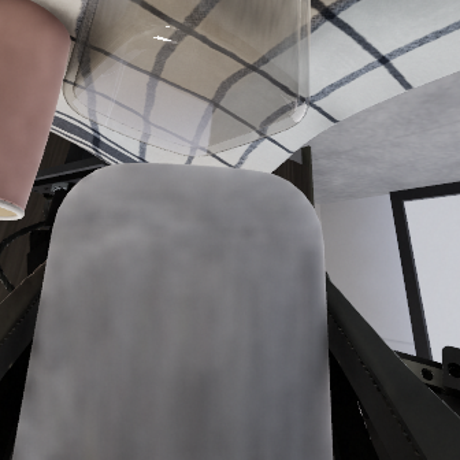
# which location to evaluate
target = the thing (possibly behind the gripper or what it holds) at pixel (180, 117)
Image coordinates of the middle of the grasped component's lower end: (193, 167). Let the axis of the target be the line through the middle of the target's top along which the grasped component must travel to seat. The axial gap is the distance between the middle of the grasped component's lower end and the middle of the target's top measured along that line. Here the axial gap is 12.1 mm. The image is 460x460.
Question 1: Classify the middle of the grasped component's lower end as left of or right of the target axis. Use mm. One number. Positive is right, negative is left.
+5.4

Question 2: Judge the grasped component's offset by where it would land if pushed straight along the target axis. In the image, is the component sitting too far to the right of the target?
Yes

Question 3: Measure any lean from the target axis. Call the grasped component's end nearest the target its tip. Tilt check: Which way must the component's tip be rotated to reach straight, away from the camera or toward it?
The tip must be rotated 16° away from the camera.

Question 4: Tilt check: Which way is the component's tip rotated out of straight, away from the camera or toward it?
The tip is rotated 16° toward the camera.

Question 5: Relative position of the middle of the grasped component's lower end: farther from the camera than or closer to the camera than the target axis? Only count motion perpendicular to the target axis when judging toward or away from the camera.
Farther

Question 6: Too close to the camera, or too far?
Too far.

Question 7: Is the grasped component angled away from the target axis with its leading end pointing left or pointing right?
Left

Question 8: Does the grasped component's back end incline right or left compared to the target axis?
Right

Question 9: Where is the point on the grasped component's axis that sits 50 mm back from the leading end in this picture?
(180, 379)

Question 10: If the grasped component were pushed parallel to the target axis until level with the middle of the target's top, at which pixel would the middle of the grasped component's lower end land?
(198, 127)
